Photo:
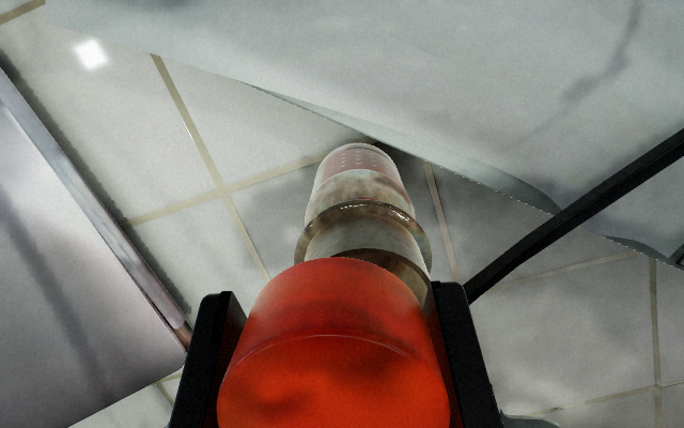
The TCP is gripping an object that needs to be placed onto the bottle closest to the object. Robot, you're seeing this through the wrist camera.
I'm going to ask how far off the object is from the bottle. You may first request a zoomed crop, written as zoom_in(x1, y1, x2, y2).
zoom_in(130, 78, 480, 428)
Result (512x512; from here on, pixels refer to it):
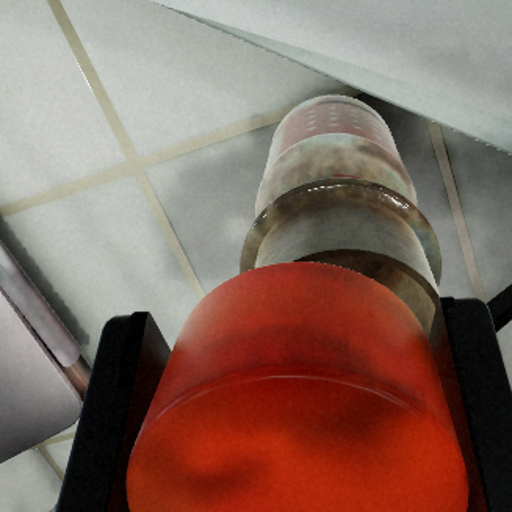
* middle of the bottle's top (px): [345, 341]
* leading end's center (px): [302, 373]
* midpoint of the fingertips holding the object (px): [298, 323]
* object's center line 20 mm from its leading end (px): [297, 477]
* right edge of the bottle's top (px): [450, 340]
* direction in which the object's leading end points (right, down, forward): [0.02, -0.38, 0.92]
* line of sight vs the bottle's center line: 38°
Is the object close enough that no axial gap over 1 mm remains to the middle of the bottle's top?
no
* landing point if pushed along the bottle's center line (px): [304, 339]
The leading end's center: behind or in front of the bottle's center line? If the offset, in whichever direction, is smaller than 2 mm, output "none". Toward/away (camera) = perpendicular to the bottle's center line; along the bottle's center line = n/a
none
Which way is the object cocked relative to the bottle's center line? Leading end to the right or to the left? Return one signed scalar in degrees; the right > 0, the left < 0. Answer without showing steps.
0
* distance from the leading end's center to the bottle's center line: 7 mm
